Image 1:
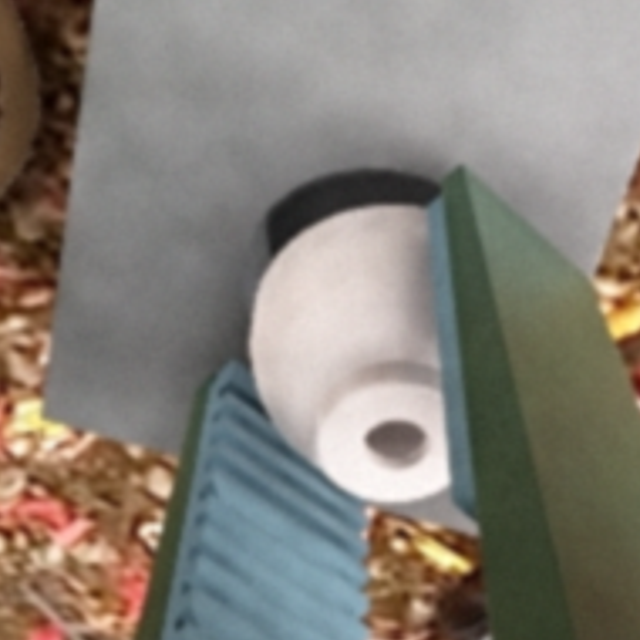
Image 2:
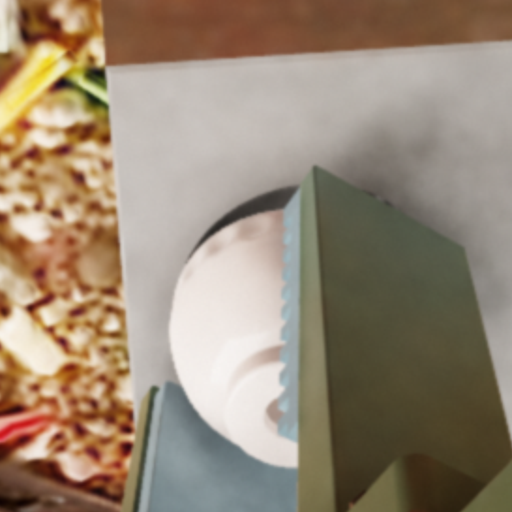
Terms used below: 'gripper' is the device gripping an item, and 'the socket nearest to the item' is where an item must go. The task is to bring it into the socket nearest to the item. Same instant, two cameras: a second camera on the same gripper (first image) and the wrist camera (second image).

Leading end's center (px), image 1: (390, 317)
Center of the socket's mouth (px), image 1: (379, 292)
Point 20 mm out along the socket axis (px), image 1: (355, 388)
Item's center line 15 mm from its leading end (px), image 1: (393, 398)
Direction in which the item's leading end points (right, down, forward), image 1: [-0.07, -0.46, 0.89]
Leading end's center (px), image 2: (296, 313)
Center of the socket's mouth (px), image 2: (306, 294)
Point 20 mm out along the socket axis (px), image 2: (329, 382)
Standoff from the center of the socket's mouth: 4.5 mm
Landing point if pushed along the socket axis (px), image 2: (291, 294)
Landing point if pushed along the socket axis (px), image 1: (395, 298)
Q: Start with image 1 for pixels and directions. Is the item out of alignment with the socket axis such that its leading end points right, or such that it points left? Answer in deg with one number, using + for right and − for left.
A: -9
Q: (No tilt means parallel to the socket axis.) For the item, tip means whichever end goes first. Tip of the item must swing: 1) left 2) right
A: 2
